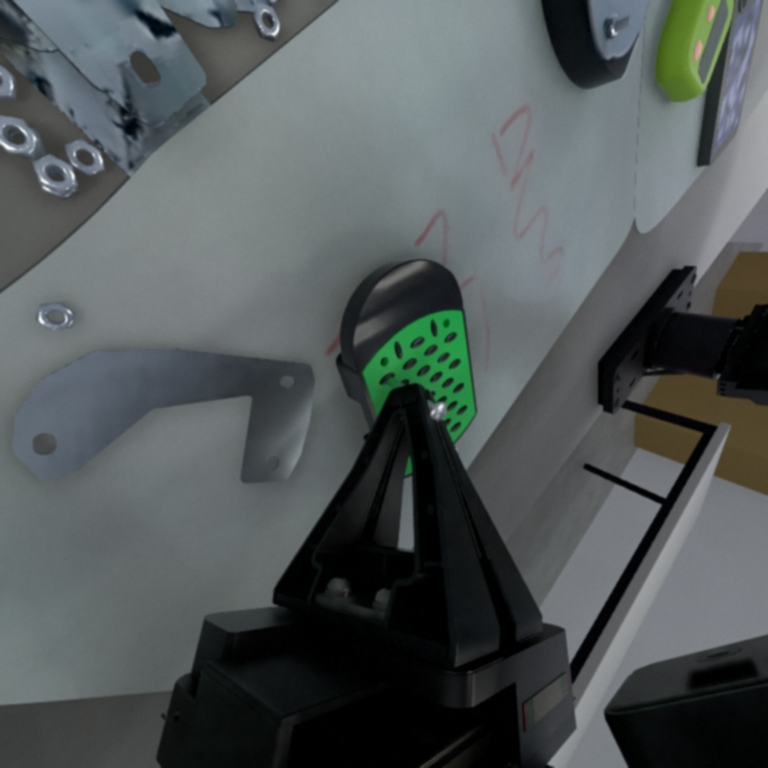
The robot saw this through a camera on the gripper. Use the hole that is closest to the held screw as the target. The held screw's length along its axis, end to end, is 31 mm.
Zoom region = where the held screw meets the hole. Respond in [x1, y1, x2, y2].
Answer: [370, 320, 470, 420]
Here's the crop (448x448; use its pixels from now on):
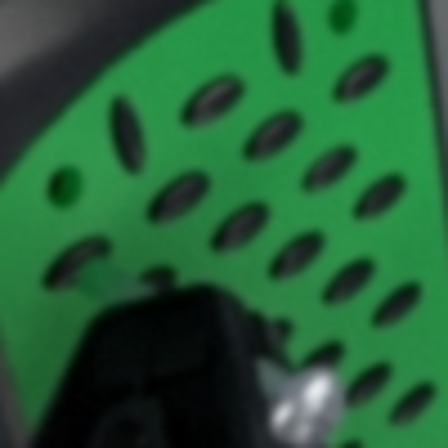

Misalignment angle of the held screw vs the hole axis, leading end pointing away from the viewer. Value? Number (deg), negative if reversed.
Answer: +1

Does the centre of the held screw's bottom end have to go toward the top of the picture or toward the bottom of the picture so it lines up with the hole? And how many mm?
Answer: Up, 6.5 mm

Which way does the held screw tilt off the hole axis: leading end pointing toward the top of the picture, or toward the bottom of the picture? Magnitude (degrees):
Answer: Up, 5°

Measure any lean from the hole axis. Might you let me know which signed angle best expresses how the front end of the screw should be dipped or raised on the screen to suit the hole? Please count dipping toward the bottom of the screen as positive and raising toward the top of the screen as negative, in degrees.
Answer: +5°

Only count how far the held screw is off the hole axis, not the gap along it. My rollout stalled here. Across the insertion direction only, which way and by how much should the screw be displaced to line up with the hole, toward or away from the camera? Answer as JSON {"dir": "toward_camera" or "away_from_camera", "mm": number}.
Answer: {"dir": "toward_camera", "mm": 3.7}
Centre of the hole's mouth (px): (65, 187)
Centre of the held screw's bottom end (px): (93, 275)
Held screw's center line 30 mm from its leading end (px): (309, 415)
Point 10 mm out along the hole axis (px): (133, 215)
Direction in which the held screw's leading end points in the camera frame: [-0.55, -0.37, 0.74]

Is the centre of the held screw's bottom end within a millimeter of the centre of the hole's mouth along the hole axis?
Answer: No
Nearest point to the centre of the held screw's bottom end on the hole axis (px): (94, 199)
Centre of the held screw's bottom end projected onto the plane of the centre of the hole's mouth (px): (64, 262)
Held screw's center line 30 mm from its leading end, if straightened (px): (329, 385)
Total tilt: 5°
